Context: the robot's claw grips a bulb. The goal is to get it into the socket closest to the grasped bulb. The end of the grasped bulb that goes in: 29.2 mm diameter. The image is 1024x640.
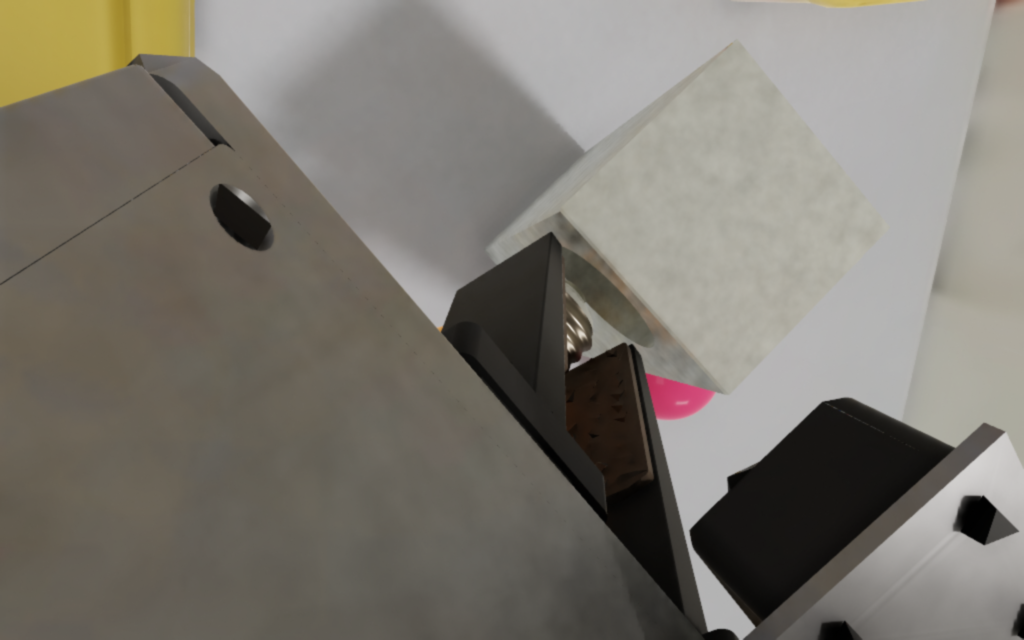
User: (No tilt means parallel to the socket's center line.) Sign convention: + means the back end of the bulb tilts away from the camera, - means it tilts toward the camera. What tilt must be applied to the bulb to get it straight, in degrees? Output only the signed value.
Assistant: +7
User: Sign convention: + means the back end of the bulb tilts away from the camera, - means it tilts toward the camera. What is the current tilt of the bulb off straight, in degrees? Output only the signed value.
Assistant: -7
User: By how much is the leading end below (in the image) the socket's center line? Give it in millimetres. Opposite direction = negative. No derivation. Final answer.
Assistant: -6
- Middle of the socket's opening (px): (601, 297)
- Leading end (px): (576, 289)
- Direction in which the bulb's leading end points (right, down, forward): [0.70, -0.68, 0.23]
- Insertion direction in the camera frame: [0.71, -0.69, 0.11]
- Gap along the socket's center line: 3 mm
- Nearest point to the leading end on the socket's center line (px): (592, 306)
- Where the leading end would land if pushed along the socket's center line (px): (585, 280)
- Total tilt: 7°
